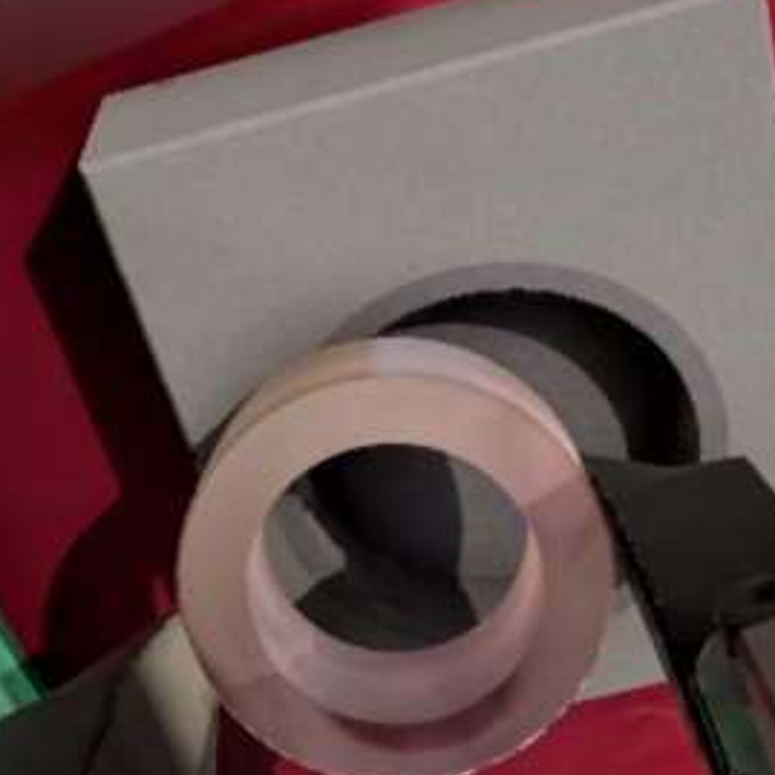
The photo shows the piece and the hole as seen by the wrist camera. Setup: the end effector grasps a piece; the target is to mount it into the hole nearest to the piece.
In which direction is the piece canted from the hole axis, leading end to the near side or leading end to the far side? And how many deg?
17 deg to the far side
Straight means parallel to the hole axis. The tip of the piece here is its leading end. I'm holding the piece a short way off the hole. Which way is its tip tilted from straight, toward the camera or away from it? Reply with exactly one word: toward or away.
away
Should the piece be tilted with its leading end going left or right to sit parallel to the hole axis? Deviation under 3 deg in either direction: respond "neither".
neither
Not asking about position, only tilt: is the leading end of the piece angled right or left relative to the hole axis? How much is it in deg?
1 deg right
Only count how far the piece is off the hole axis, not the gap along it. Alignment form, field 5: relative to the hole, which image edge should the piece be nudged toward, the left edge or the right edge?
Right edge
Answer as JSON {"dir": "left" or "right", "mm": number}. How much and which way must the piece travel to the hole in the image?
{"dir": "right", "mm": 12.3}
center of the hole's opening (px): (499,470)
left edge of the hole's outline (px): (301,501)
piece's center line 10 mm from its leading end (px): (394,561)
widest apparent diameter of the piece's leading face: 392 px
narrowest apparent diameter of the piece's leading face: 372 px
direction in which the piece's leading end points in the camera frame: [0.03, -0.20, 0.98]
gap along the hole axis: 9.5 mm
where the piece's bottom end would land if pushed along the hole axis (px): (390,478)
